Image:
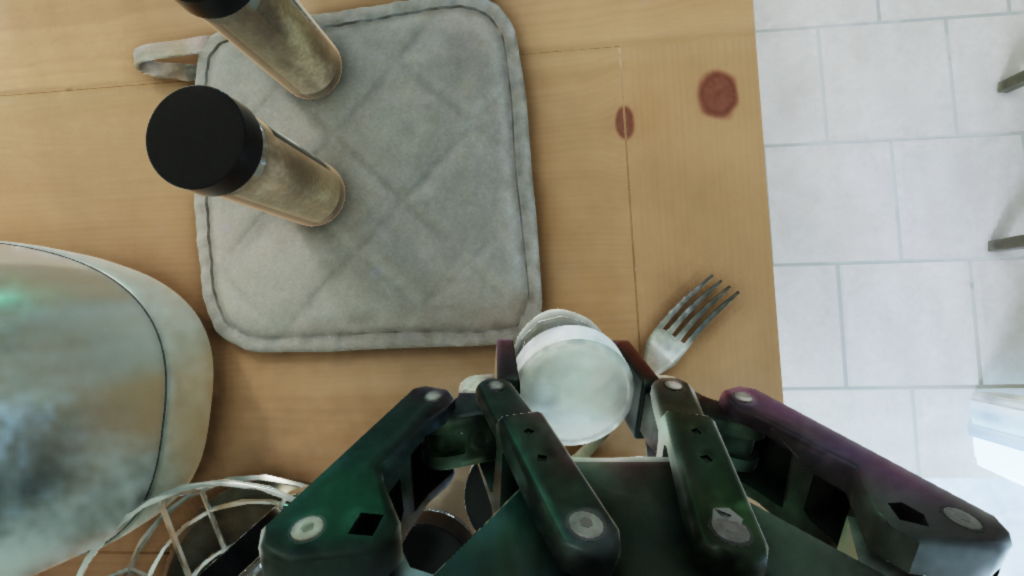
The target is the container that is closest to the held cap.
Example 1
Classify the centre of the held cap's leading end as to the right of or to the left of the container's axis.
right
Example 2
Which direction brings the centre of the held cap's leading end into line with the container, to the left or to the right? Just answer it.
left
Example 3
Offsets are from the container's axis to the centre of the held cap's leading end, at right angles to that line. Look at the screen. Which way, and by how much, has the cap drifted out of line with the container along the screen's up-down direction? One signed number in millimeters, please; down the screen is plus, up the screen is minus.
+4 mm
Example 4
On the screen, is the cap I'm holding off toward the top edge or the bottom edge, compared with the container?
bottom
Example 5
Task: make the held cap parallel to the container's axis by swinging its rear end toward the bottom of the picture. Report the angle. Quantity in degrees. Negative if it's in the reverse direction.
-20
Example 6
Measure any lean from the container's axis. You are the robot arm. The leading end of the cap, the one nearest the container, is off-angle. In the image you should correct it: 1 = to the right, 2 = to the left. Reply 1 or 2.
1
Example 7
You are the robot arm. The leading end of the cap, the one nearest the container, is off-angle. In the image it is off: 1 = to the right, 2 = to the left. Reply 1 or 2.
2
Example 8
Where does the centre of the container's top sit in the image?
(562, 362)
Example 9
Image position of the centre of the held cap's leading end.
(568, 377)
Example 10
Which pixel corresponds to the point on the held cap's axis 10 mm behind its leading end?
(573, 392)
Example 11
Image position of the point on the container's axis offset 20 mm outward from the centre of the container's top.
(564, 370)
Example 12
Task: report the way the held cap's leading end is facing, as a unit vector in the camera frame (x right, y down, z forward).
[-0.04, -0.31, 0.95]
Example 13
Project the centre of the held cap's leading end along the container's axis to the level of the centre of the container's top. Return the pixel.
(567, 373)
